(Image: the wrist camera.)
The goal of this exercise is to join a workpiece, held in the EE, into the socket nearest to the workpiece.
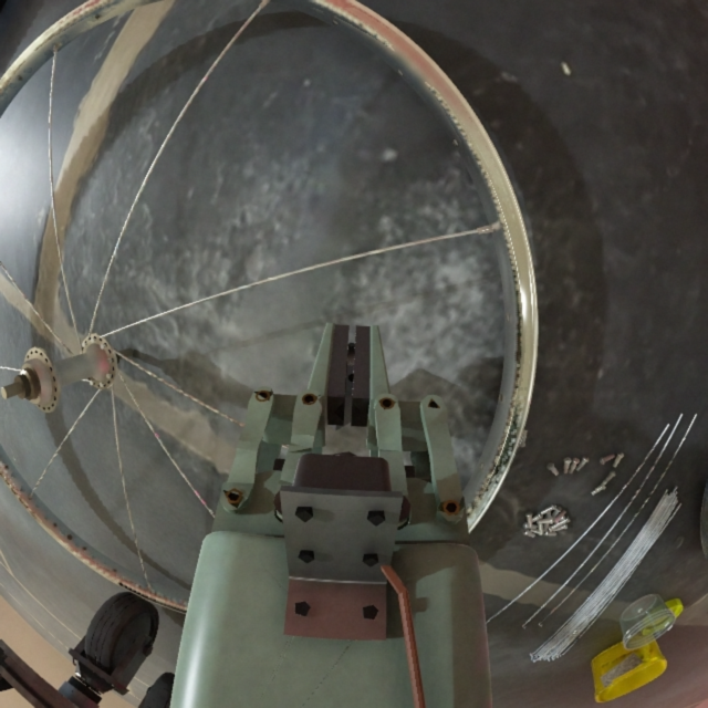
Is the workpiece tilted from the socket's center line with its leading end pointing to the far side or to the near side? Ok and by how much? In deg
0.5° to the near side

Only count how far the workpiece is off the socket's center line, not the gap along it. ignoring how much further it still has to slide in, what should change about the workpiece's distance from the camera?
make it closer

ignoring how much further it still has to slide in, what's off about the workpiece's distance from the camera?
it's too far

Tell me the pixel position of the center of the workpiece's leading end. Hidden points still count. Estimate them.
(350, 362)

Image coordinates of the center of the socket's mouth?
(353, 377)

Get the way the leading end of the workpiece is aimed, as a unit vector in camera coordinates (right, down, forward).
[-0.05, 0.76, 0.65]

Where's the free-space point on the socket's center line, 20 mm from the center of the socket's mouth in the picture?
(356, 351)

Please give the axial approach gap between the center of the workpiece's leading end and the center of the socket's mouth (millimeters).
7.9

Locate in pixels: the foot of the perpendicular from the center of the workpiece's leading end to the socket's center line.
(354, 368)

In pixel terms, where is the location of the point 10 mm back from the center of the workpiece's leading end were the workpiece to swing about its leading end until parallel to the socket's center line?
(351, 349)

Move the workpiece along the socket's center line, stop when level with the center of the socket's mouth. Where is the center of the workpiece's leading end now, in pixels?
(349, 372)
